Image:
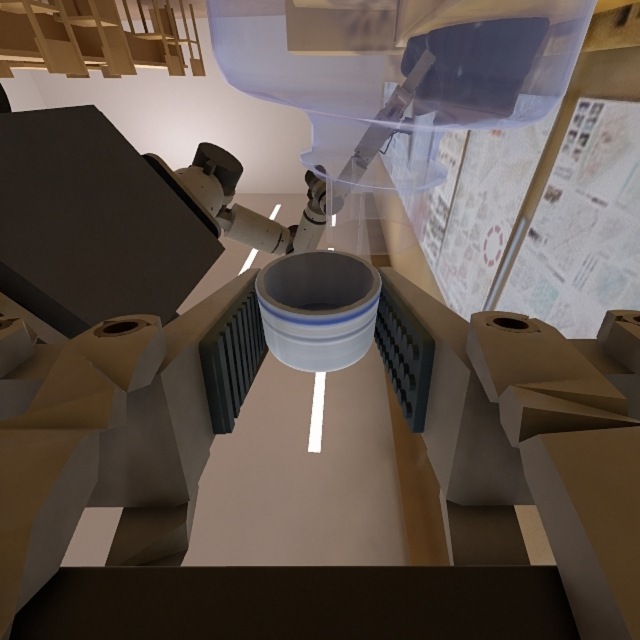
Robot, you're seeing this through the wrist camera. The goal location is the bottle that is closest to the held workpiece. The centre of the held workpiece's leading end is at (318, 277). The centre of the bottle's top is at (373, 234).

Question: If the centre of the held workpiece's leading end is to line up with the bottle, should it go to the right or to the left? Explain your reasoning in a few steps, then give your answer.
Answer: Leading end at (318, 277), bottle at (373, 234)
Gap along the axis ≈ 6.9 mm
Pushed straight on, it lands at (317, 253)
Its miss has a component of 54.3 px to the left
Scale that way ≈ 3.7 px/mm
Offset = 54.3 / 3.7 = 14.7 mm
So: Right
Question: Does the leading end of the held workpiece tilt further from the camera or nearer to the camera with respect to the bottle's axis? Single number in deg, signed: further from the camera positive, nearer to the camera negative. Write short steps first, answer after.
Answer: Leading end at (318, 277)
20 mm back along its center line: (319, 332)
If it were straight, that would be at (319, 333)
The difference has a component of 0.7 px further from the camera
At about 2.11 px/mm, that's 0.7 / 2.11 = 0.3 mm
Its tail end leans asin(0.3 / 20) = 1° that way, so its leading end points nearer to the camera
So: -1
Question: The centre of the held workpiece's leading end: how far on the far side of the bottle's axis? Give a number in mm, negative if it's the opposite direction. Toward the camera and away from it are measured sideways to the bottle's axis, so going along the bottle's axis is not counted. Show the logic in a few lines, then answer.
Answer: Leading end at (318, 277), bottle at (373, 234)
Gap along the axis ≈ 6.9 mm
Pushed straight on, it lands at (317, 253)
Its miss has a component of 20.6 px nearer to the camera
Scale that way ≈ 1.56 px/mm
Offset = 20.6 / 1.56 = 13.2 mm
So: -13.2
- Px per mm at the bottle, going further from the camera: 1.4
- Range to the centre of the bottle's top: 9.2 cm
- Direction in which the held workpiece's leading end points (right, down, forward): [-0.02, -0.78, -0.63]
